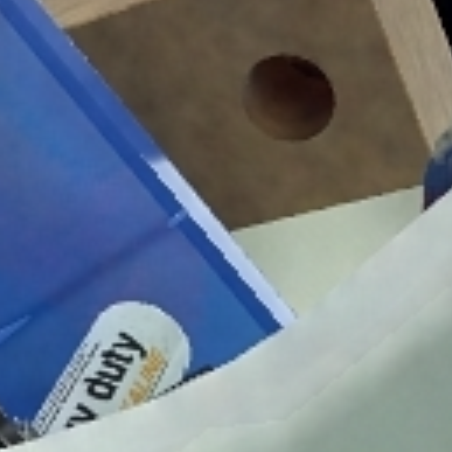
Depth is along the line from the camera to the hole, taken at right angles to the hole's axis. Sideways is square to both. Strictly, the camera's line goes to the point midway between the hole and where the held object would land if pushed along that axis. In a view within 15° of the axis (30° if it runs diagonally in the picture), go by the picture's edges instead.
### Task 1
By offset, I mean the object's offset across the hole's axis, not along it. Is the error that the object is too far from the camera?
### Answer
Yes
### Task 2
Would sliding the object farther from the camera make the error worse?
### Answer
Yes
